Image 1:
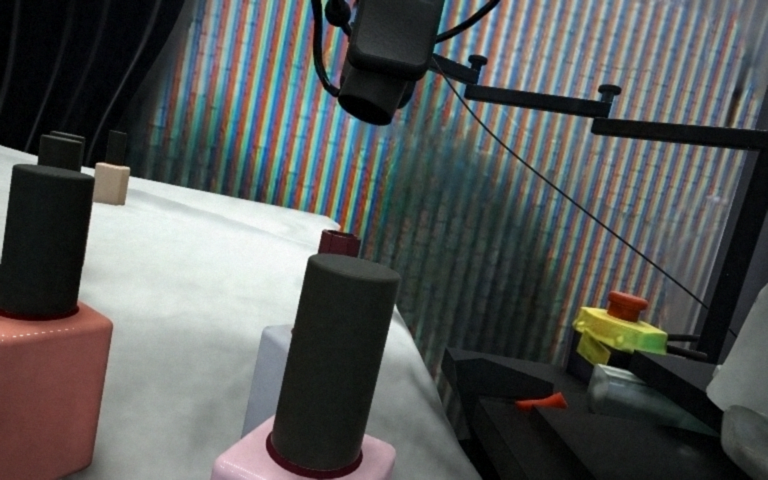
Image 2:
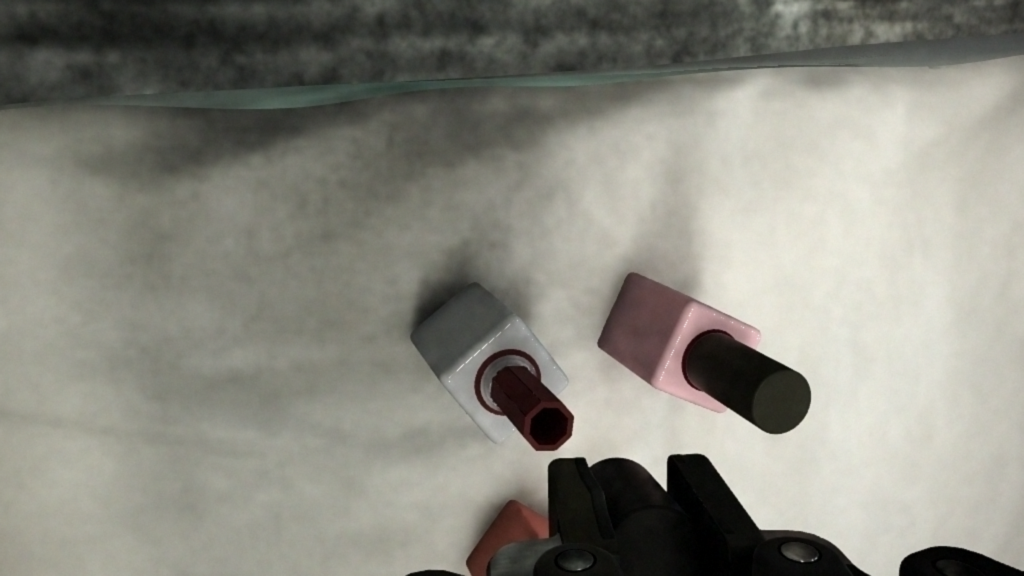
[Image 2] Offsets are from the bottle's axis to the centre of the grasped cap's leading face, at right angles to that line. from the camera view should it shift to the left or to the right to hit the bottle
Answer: to the left

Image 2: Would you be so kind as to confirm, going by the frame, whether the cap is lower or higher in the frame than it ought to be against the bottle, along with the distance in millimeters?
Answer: Lower, 1.5 mm

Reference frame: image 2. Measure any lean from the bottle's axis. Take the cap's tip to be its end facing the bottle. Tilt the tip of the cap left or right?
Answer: Left

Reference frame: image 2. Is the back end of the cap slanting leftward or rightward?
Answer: It slants leftward.

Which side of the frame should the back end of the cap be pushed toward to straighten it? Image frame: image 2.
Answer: Right

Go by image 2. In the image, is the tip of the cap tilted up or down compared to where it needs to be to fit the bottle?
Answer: down

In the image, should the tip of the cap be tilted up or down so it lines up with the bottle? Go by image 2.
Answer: up

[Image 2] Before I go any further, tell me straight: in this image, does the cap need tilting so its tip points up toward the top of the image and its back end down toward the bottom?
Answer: Yes
